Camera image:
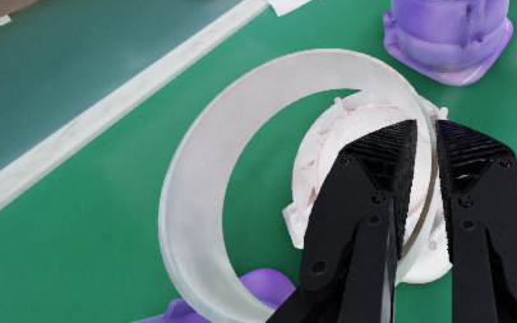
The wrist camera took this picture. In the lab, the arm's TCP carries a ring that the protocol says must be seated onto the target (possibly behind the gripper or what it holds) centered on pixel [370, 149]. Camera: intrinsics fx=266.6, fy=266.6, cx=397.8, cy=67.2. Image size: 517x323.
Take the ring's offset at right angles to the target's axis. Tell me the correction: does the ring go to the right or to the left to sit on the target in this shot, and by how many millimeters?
To the right, 19.3 millimeters

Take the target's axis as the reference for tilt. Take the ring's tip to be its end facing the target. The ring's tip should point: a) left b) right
b

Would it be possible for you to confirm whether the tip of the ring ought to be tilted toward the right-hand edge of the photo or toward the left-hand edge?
It ought to be tilted toward the right-hand edge.

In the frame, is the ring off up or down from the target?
down

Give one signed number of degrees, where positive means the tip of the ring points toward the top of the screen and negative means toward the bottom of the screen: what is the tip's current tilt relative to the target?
3

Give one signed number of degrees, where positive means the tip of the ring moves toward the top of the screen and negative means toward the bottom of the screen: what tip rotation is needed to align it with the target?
-3
